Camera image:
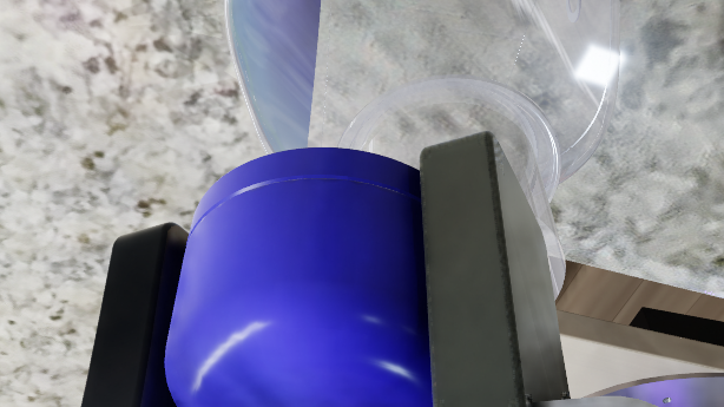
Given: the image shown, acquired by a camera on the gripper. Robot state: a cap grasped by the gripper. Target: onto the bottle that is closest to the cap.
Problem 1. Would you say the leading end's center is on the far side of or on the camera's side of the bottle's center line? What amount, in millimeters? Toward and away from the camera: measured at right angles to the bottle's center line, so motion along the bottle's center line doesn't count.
Camera's side, 10.7 mm
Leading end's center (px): (333,247)
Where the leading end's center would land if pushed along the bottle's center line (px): (334,217)
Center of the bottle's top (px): (461,279)
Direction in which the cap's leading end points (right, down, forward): [0.03, -0.73, 0.69]

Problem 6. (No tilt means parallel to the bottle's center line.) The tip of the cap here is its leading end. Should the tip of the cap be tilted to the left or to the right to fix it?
The tip should be tilted to the left.

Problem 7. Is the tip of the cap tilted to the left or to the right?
The tip is tilted to the right.
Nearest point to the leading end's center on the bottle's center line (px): (465,310)
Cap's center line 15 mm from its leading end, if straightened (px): (328,354)
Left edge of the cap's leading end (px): (195,248)
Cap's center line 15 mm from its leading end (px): (322,368)

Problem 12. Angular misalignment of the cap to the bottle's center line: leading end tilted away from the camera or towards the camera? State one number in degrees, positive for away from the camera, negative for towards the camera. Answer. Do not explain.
-8

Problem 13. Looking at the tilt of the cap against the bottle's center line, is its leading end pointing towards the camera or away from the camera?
Towards
